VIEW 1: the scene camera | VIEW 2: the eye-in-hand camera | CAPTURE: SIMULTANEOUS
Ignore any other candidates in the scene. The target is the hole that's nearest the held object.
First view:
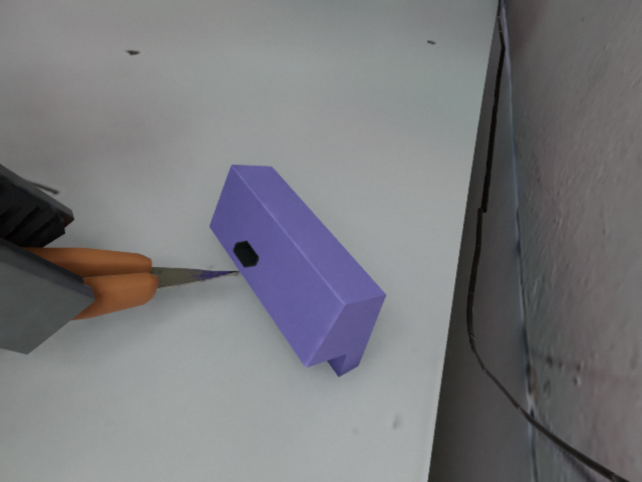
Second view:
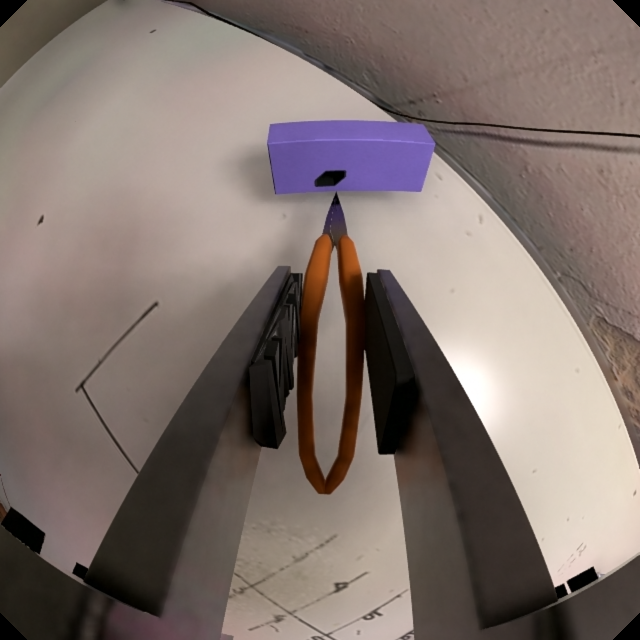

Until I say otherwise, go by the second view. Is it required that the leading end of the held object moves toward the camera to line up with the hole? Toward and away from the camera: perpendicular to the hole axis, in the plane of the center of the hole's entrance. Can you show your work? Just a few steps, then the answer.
The second view: leading end at [335, 192], hole at [330, 178]
The first view: leading end at [238, 273], hole at [245, 254]
Let g be the gap along the axis, d the offset away from the second view's camera, and s the offset to the right in the second view
s ≈ 1.5 mm
In the second view it looks 5.8 mm out along the axis: 0.61 g + 0.79 d - 0.01 s = 5.8
In the first view it looks 5.7 mm across the axis (down is positive): 0.79 d + 0.61 s = 5.7
Solving: g = 1.7 mm, d = 6.1 mm
=> Yes

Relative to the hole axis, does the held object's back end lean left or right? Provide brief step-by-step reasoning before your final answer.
Leading end at [335, 192]
50 mm back along its center line: [333, 299]
If it were straight, that would be at [349, 298]
The difference has a component of 16.7 px left
At about 3.26 px/mm, that's 16.7 / 3.26 = 5.1 mm
Its back end leans asin(5.1 / 50) = 6° that way, so its leading end points right
=> Left
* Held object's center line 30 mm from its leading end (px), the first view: [140, 279]
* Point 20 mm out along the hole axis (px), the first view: [186, 260]
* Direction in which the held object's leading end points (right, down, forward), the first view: [0.78, -0.01, 0.62]
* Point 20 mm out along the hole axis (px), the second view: [334, 212]
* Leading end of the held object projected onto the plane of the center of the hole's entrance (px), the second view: [335, 189]
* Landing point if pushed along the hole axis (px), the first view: [243, 272]

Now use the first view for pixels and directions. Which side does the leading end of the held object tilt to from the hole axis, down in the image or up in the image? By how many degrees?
Down, 4 deg

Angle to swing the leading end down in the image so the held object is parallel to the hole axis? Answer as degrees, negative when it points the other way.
-4

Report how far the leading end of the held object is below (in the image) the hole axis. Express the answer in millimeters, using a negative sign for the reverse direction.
5.6

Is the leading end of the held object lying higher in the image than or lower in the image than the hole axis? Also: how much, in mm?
Lower, 5.6 mm
